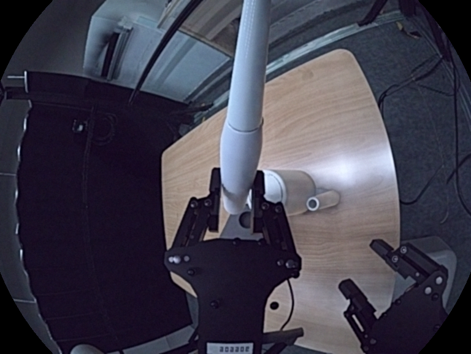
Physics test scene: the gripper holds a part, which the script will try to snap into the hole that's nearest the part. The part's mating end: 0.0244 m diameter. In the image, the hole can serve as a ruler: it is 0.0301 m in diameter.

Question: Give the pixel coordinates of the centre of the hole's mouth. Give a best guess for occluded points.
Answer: (247, 219)
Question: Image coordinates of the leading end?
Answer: (234, 204)
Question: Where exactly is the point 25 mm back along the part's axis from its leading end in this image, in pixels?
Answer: (235, 198)
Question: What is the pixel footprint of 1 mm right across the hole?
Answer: 0.6
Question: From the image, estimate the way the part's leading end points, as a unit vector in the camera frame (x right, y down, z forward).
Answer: [-0.03, 0.40, 0.92]
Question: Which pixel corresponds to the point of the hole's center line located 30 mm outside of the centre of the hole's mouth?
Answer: (245, 216)
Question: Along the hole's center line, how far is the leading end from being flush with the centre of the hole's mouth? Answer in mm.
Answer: Can't tell exactly from nearly end-on: about 79 to 110 mm. A side view would help.
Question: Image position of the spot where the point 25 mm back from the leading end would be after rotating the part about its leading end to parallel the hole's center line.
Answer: (230, 198)
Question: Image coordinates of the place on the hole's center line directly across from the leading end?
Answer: (239, 204)
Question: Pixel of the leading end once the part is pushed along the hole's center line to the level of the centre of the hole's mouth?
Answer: (243, 219)
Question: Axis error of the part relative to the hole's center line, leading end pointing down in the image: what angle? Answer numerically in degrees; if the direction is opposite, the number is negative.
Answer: -1
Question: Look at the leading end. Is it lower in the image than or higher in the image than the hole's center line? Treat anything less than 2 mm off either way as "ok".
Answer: ok
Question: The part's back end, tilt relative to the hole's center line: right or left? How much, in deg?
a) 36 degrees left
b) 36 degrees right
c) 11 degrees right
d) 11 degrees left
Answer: c
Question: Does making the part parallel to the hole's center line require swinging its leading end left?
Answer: No
